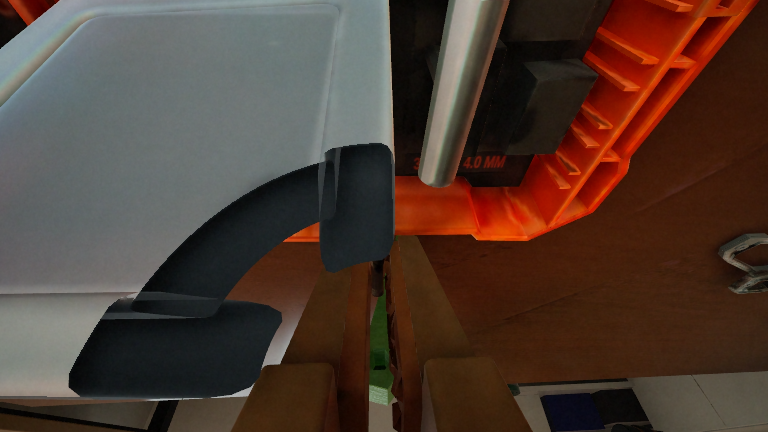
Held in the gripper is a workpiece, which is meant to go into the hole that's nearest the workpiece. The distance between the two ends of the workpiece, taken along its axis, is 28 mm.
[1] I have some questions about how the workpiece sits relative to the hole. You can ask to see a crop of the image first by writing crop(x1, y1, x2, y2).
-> crop(300, 240, 450, 390)
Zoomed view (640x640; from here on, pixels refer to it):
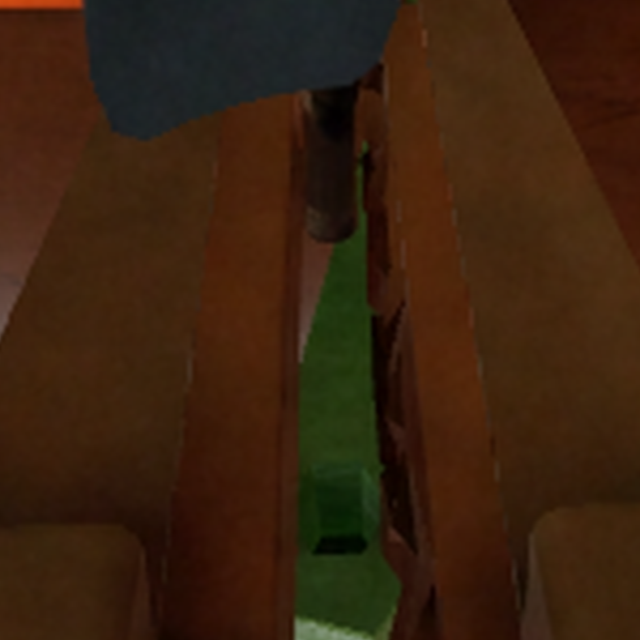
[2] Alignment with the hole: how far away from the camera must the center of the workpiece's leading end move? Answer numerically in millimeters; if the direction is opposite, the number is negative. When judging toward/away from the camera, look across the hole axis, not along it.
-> -8.5
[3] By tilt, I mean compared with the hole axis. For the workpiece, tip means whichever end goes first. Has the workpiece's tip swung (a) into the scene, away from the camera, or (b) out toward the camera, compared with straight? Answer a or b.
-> b
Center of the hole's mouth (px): (337, 507)
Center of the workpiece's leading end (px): (331, 230)
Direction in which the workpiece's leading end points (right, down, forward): [0.01, 0.92, 0.40]
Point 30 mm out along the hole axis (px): (320, 299)
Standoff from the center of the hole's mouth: 19.2 mm
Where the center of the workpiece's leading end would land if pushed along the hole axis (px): (339, 365)
